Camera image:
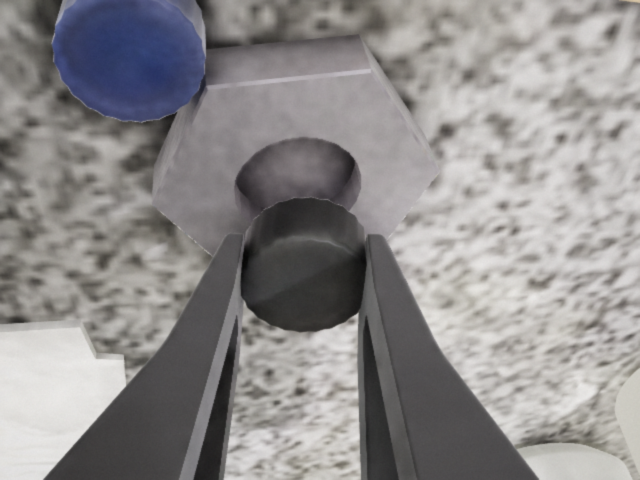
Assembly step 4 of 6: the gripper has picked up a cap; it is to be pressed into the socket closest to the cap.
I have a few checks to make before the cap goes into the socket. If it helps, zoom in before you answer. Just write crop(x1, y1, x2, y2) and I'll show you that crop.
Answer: crop(170, 80, 440, 350)
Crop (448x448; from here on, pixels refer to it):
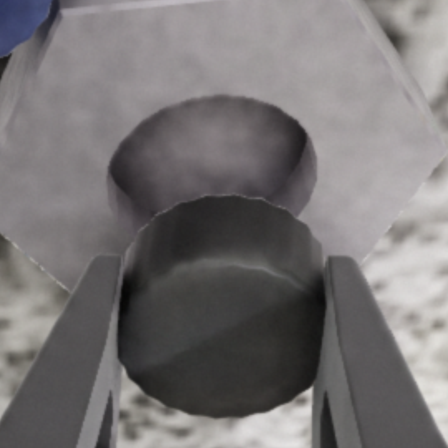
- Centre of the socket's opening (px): (212, 181)
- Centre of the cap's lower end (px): (225, 273)
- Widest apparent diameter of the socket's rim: 214 px
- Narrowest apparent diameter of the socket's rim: 161 px
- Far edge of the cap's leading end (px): (236, 349)
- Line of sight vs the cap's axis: 39 degrees
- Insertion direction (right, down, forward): [-0.13, -0.69, 0.71]
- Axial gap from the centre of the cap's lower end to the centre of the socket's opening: 11.9 mm
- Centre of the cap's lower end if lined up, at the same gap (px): (223, 245)
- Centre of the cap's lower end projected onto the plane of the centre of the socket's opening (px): (214, 209)
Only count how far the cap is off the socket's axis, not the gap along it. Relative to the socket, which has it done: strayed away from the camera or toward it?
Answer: away
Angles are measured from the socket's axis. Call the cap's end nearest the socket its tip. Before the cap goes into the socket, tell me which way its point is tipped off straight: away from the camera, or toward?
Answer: Away
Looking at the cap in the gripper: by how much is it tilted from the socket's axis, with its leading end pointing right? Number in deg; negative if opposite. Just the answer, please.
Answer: 7
